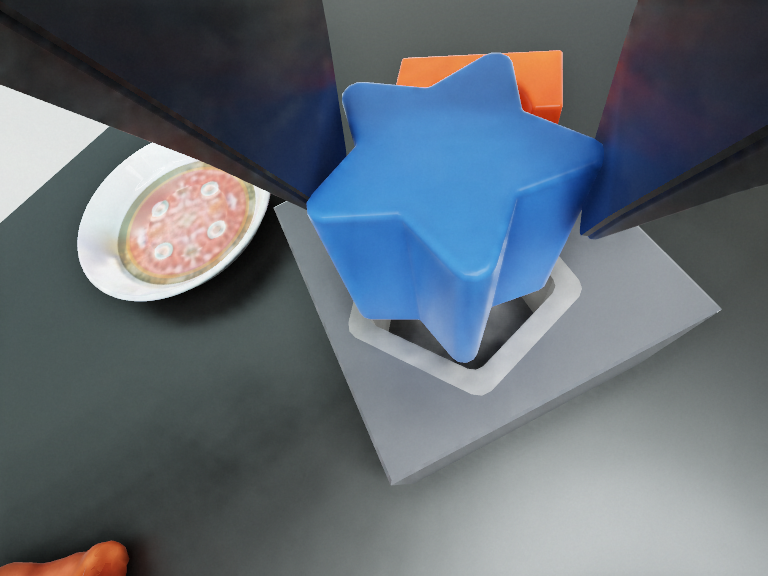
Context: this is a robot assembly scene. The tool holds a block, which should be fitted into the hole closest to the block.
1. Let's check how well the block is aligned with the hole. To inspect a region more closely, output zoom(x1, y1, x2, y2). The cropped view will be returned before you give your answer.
zoom(280, 40, 660, 420)
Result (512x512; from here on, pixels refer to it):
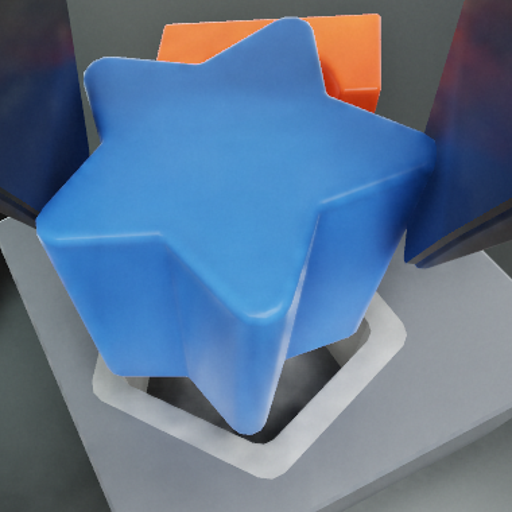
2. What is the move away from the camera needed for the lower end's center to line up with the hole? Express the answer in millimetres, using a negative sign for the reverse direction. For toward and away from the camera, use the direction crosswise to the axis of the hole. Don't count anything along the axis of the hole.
-0.2
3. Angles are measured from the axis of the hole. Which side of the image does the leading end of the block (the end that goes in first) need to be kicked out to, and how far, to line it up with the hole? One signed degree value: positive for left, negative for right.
-2°
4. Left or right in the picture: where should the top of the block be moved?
Left
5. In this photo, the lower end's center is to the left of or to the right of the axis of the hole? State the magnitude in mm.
Left, 2.0 mm
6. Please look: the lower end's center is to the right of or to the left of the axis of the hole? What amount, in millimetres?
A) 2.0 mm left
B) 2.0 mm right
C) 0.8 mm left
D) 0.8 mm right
A
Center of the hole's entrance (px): [235, 319]
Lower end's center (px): [223, 312]
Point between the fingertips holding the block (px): [227, 203]
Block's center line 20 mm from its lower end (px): [222, 247]
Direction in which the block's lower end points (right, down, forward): [0.15, 0.43, 0.89]
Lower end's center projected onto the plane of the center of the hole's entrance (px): [223, 319]
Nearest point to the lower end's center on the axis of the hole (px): [234, 313]
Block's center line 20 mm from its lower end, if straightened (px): [217, 247]
